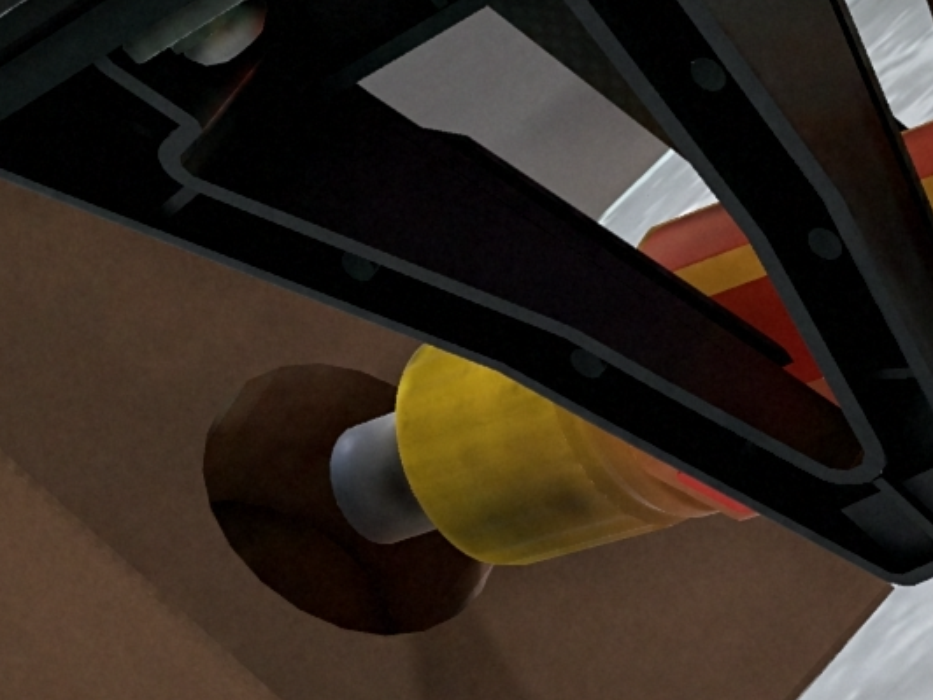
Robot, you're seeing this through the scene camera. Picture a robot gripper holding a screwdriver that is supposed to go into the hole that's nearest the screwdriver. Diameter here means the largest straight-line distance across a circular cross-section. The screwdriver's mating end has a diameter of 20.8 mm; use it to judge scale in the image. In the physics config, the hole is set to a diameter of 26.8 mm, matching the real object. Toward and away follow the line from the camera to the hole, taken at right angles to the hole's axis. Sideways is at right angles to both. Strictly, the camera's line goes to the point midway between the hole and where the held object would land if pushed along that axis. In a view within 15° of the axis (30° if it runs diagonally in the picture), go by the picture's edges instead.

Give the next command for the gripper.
Swing the screwdriver's tail end 24.9° to the left, pivoting on its leading end. Then guide it straight in.
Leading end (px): (368, 486)
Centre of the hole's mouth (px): (351, 497)
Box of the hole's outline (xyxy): [202, 363, 498, 635]
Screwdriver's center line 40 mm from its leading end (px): (715, 365)
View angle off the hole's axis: 40.7°
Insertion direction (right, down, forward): [-0.36, 0.57, 0.74]
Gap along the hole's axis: 0.3 cm
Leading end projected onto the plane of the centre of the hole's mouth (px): (355, 504)
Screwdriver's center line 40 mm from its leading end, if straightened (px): (560, 211)
